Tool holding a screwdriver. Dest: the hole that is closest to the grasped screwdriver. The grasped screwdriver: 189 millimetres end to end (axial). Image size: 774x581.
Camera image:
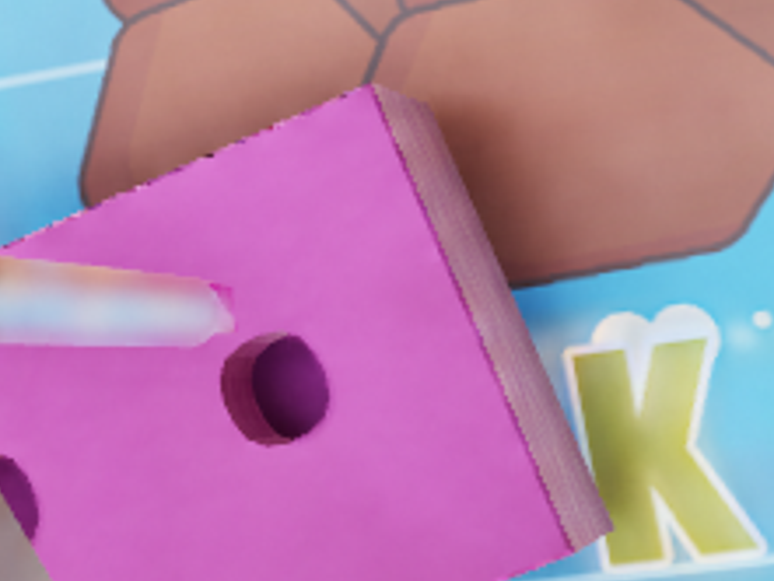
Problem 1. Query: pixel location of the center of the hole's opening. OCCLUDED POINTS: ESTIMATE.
[274, 388]

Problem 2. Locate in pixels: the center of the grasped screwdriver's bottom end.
[227, 314]

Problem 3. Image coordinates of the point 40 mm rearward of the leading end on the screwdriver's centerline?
[51, 303]

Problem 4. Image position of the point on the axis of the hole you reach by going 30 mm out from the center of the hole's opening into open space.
[171, 399]

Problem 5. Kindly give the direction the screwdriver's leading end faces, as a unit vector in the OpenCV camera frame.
[0.34, 0.21, 0.92]

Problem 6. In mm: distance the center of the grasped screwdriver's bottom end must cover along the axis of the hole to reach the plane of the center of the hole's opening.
Hard to tell when looking along the axis: probably 22 to 45 mm. A side view would help.

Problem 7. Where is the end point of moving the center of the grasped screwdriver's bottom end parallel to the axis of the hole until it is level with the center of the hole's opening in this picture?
[310, 314]

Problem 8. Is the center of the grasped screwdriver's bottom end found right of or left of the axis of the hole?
Right

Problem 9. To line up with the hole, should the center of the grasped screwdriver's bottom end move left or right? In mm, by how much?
Left, 3.2 mm

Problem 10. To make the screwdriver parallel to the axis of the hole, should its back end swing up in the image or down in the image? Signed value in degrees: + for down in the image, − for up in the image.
+1

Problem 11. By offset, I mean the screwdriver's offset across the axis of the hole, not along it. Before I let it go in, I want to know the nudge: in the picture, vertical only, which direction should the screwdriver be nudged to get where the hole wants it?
Down

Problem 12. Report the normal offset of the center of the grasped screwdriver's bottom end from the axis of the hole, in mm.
6.7 mm
